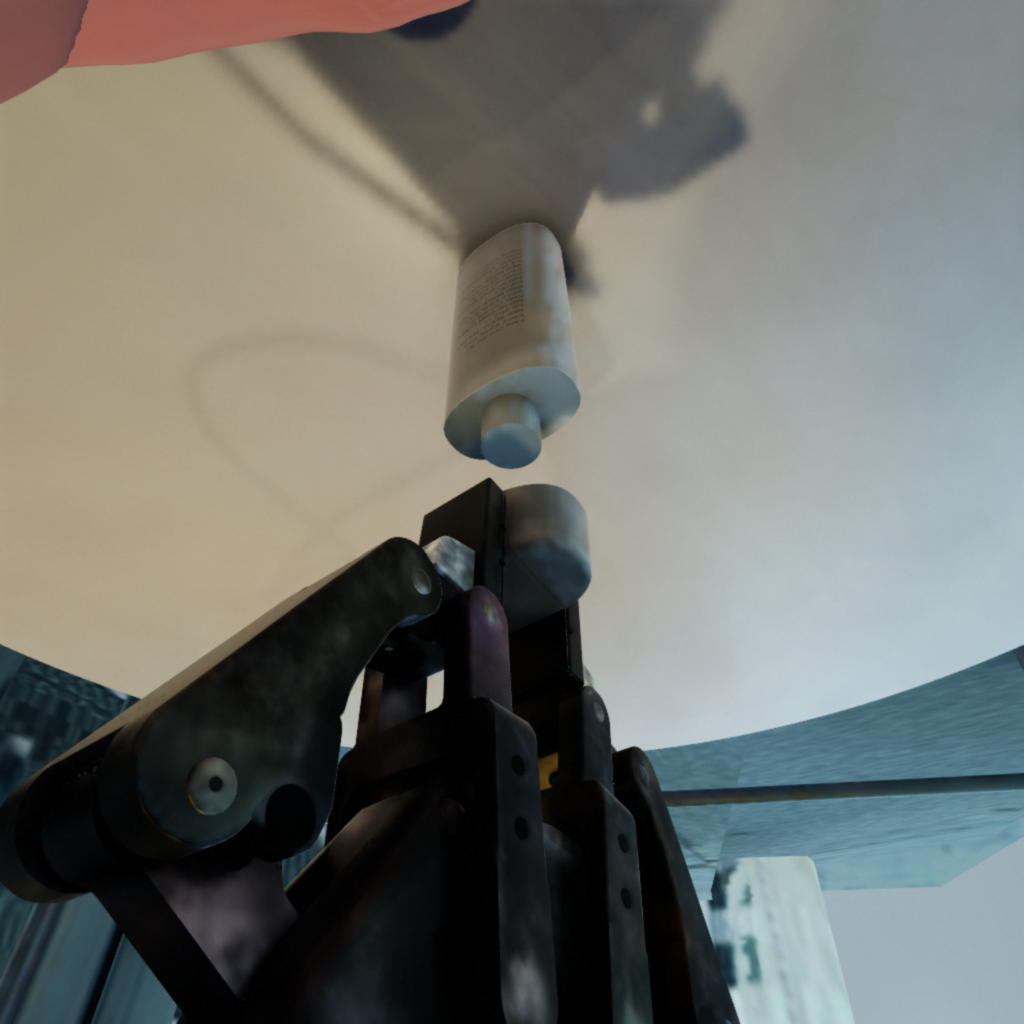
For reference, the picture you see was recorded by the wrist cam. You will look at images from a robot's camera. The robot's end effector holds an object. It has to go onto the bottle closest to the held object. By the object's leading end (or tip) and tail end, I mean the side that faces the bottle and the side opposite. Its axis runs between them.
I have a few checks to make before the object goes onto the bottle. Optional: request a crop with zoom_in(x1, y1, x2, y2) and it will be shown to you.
zoom_in(380, 380, 620, 620)
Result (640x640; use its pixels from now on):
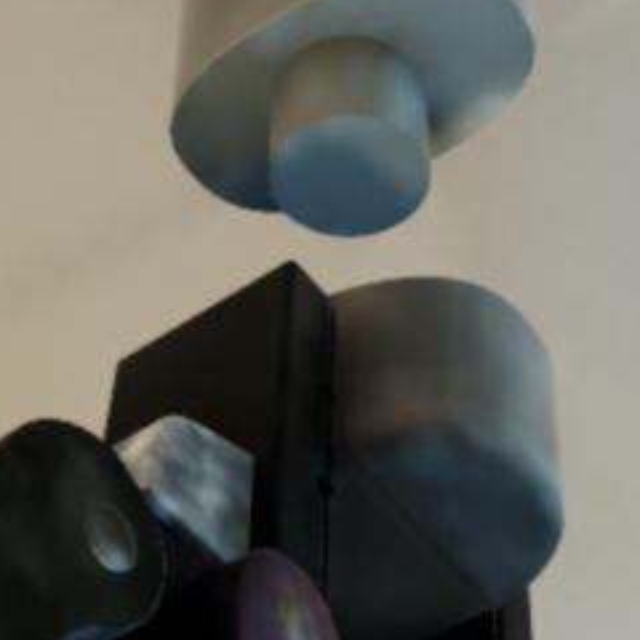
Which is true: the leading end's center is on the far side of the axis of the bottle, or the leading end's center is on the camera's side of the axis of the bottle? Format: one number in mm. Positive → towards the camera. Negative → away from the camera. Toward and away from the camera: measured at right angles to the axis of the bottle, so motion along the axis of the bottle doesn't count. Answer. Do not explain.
-2
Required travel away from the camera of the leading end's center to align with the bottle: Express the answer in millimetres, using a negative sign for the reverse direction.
-2
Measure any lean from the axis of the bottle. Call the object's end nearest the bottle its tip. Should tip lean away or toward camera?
toward
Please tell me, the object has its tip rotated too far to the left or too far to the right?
Too far to the right.
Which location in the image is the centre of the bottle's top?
(349, 178)
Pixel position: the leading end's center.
(333, 421)
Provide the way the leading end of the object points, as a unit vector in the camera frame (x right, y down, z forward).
[0.04, -0.64, 0.77]
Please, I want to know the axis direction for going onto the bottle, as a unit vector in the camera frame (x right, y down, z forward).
[-0.01, -0.74, 0.67]
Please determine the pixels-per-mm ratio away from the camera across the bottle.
6.7
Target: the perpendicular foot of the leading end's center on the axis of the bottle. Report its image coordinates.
(354, 410)
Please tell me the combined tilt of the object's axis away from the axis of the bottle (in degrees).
8.5
